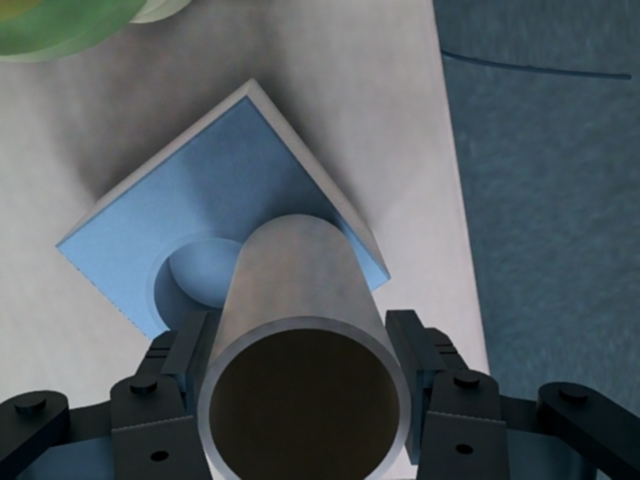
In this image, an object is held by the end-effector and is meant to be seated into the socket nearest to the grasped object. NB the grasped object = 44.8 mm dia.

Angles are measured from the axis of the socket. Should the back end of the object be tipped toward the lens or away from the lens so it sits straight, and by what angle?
Away from the lens, 6.8°
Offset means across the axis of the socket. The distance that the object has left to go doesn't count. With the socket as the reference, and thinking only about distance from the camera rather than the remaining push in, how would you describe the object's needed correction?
Further from the camera
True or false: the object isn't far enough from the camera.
True
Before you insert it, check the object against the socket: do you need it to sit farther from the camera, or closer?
Farther
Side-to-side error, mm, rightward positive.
29 mm
